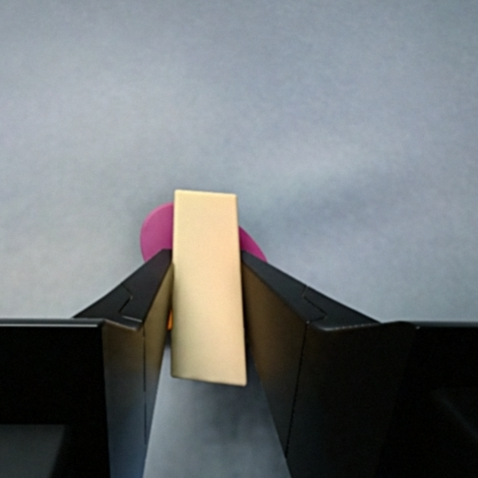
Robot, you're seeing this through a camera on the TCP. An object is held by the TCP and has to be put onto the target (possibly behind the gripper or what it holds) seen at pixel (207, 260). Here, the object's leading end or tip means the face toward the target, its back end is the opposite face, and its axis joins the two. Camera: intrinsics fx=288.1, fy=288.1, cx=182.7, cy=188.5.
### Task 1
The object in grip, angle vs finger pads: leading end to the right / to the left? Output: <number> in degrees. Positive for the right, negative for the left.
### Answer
-1
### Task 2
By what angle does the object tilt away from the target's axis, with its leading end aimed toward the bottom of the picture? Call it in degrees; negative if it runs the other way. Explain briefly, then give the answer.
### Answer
Leading end at (201, 278)
20 mm back along its center line: (207, 279)
If it were straight, that would be at (208, 280)
The difference has a component of 0.9 px toward the top of the picture
At about 3.21 px/mm, that's 0.9 / 3.21 = 0.3 mm
Its back end leans asin(0.3 / 20) = 1° that way, so its leading end points toward the bottom of the picture
Final answer: +1
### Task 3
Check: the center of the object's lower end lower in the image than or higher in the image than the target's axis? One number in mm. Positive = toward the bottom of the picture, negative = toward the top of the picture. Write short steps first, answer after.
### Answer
Leading end at (201, 278), target at (207, 260)
Gap along the axis ≈ 1.3 mm
Pushed straight on, it lands at (200, 278)
Its miss has a component of 17.2 px toward the bottom of the picture
Scale that way ≈ 2.59 px/mm
Offset = 17.2 / 2.59 = 6.6 mm
Final answer: +6.6
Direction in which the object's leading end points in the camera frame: [-0.04, 0.27, 0.96]
